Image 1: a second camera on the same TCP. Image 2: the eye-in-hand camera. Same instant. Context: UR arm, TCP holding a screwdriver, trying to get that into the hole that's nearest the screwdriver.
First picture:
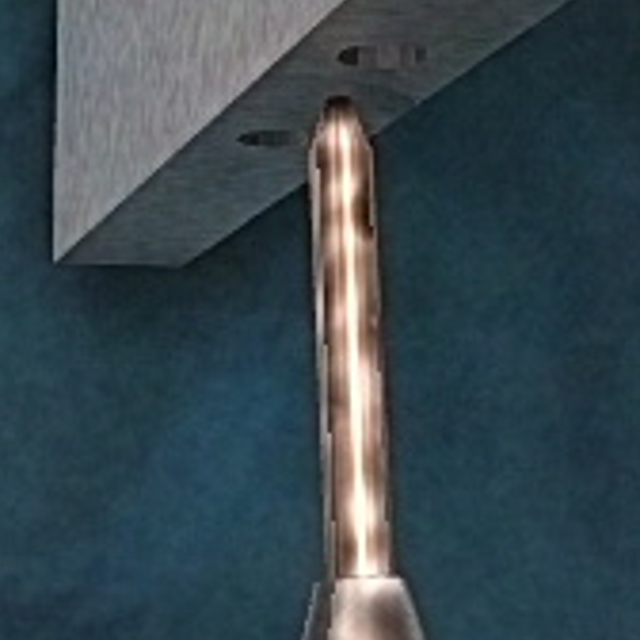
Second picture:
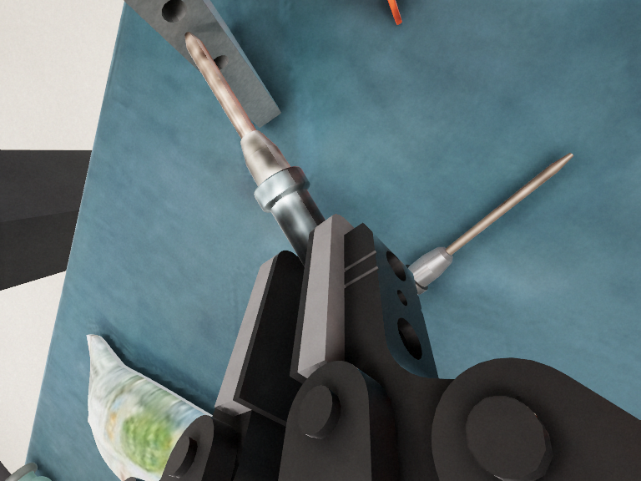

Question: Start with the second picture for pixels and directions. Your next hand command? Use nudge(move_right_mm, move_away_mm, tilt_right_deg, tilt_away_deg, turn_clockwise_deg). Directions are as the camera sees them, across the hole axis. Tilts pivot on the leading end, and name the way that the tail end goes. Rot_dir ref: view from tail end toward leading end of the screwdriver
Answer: nudge(0.3, -6.9, 1, 5, 0)
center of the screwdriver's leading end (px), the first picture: [338, 101]
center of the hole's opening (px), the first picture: [383, 56]
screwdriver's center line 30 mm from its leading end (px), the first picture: [358, 520]
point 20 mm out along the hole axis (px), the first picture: [389, 342]
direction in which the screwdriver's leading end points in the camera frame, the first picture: [-0.05, -0.94, 0.34]
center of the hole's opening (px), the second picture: [174, 11]
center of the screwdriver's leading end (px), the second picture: [188, 35]
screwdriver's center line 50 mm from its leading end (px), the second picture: [281, 188]
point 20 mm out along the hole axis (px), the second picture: [217, 79]
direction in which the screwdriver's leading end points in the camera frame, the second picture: [-0.52, -0.85, 0.09]
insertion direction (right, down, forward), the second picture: [-0.53, -0.85, 0.00]
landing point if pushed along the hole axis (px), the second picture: [184, 29]
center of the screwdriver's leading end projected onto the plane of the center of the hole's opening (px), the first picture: [338, 78]
